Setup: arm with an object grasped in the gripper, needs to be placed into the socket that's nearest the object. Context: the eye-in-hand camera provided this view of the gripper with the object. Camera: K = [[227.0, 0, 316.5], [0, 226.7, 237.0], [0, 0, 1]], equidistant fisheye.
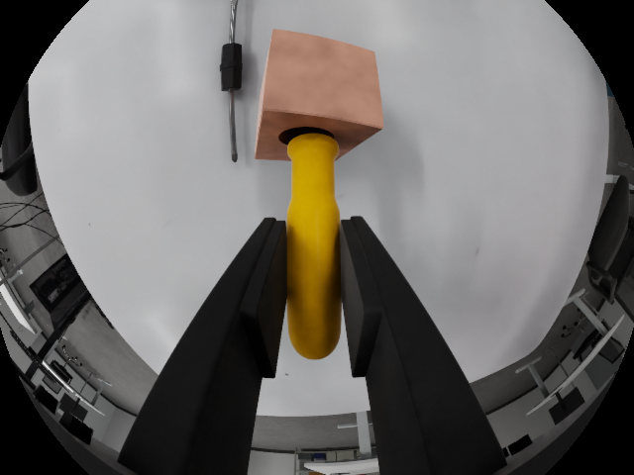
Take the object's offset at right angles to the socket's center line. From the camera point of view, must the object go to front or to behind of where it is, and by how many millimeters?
To front, 3.3 mm
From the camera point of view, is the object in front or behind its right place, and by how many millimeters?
Behind, 3.3 mm
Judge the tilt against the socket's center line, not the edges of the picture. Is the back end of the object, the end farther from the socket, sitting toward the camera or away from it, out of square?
Toward the camera
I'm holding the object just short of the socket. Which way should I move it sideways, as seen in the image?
Left.
